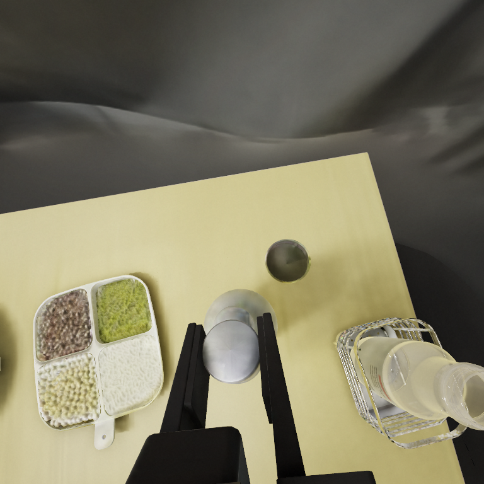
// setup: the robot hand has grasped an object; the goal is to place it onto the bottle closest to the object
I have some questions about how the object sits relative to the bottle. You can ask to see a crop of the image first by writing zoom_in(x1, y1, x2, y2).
zoom_in(130, 250, 300, 420)
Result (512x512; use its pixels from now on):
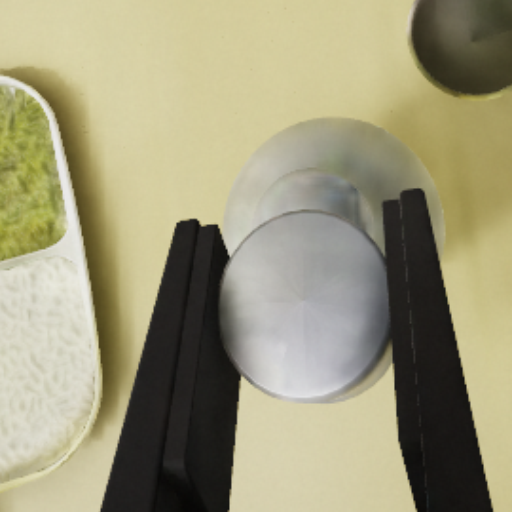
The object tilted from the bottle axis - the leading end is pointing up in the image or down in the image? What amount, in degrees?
Down, 10°
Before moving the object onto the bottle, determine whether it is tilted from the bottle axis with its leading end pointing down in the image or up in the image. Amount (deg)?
Down, 10°
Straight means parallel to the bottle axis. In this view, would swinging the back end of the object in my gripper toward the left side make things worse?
Yes
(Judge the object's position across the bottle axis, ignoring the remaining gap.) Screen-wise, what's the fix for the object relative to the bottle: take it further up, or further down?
Take it further up on the screen.
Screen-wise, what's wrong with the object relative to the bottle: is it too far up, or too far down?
It's too far down on the screen.
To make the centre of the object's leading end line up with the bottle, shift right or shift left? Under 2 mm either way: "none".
Left
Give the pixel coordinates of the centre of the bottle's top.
(311, 229)
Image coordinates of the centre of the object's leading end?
(325, 314)
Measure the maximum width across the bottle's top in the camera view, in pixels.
125 px
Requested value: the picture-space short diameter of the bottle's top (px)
118 px
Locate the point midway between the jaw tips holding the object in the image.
(311, 253)
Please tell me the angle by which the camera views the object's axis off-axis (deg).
10°
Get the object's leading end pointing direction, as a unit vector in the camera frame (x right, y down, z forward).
[0.14, 0.44, 0.89]
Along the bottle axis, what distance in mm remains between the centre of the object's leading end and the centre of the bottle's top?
Can't tell exactly when looking along the axis: about 25 to 46 mm. A side view would settle it.
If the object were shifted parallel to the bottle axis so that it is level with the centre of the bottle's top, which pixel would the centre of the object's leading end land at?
(341, 298)
